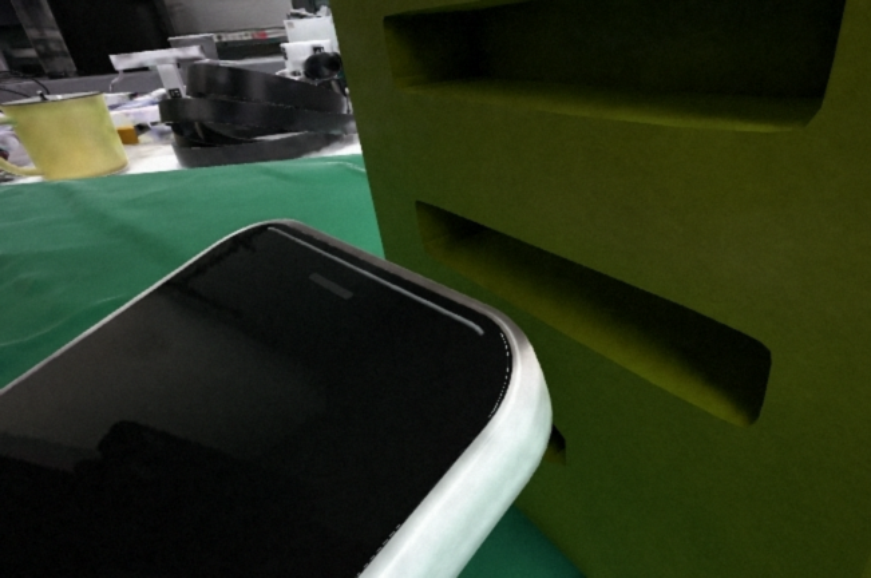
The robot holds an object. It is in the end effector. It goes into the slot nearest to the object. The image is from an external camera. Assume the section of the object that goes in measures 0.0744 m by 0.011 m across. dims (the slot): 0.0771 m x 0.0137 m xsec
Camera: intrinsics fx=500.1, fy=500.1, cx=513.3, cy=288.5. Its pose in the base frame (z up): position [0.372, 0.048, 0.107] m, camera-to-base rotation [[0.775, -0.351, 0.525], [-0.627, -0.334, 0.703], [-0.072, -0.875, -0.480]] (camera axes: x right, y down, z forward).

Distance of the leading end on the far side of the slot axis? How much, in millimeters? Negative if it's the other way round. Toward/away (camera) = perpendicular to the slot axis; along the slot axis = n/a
5.2

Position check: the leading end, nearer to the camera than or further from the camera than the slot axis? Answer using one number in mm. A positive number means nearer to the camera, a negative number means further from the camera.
-5.2

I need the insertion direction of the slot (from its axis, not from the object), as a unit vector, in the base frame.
[1.00, 0.00, 0.00]

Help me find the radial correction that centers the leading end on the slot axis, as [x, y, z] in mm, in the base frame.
[0.0, -9.4, -5.7]

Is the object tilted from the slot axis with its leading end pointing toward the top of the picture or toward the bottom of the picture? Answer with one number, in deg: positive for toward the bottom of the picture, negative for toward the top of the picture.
-20

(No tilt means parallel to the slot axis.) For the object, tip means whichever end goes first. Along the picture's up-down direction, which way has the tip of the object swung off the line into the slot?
Upward

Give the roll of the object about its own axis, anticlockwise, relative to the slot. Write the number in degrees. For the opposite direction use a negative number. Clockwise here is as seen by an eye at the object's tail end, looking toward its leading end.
-2

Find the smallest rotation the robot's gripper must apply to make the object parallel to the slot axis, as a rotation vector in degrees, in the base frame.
[0, 18, -7]

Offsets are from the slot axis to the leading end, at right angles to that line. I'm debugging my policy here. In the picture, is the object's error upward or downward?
Upward

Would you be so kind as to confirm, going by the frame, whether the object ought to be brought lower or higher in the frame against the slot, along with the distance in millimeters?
Lower, 9.7 mm

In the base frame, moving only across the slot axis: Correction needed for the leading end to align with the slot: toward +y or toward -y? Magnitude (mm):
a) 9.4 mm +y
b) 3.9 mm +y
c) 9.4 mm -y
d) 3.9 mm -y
c

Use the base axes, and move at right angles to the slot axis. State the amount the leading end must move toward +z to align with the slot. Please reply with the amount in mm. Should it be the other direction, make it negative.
-5.7
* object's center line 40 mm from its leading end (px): (139, 493)
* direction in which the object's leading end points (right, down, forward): [0.63, -0.65, 0.43]
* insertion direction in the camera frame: [0.78, -0.35, 0.52]
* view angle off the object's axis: 73°
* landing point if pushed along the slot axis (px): (496, 236)
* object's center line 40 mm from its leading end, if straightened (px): (60, 399)
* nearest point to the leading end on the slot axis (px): (429, 331)
